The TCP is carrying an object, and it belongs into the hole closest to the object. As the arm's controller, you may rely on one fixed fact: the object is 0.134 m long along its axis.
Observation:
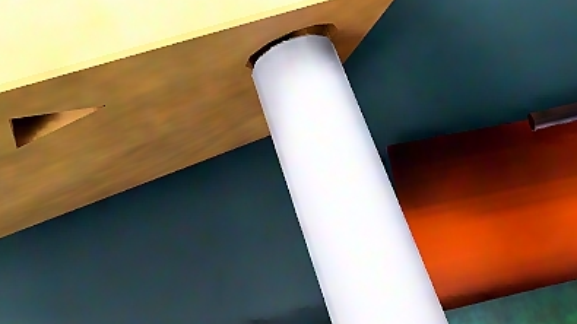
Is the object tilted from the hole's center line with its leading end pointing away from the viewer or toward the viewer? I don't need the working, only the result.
Away
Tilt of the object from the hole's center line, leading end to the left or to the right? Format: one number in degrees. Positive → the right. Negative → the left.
1
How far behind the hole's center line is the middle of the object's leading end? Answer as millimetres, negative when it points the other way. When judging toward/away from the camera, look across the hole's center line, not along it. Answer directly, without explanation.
-0.5
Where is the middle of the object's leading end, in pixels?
[291, 55]
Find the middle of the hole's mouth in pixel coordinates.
[292, 47]
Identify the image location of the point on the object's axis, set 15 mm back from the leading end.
[336, 177]
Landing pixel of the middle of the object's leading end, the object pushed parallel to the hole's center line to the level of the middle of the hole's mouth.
[288, 47]
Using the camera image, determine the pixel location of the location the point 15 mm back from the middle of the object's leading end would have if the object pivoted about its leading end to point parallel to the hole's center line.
[340, 180]
